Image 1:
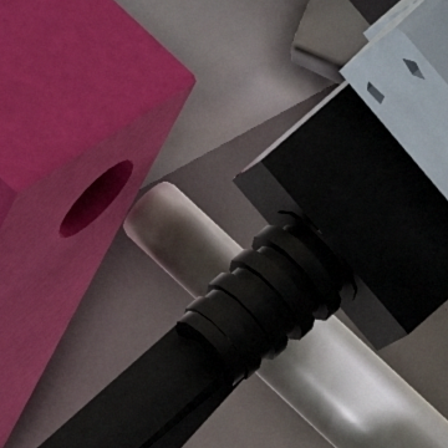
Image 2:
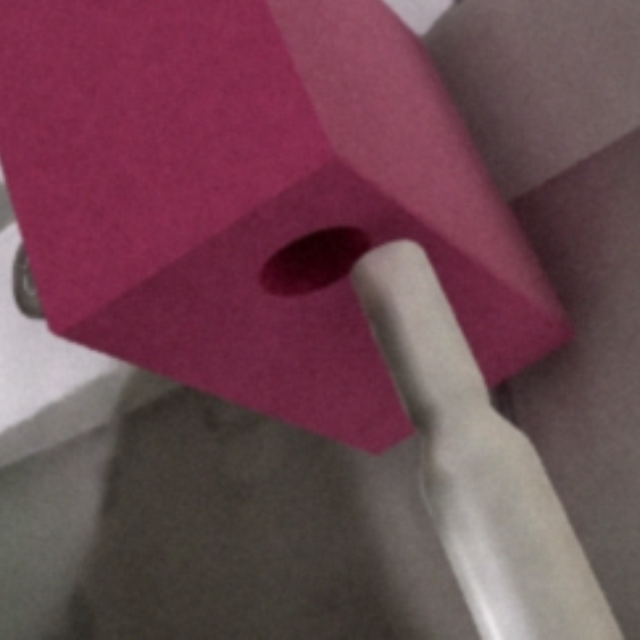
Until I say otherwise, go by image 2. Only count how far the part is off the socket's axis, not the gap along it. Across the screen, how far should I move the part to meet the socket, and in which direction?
5.0 mm to the left
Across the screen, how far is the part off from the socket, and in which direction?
5.0 mm to the right
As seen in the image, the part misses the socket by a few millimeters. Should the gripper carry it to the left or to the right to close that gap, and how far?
To the left, 5.0 mm
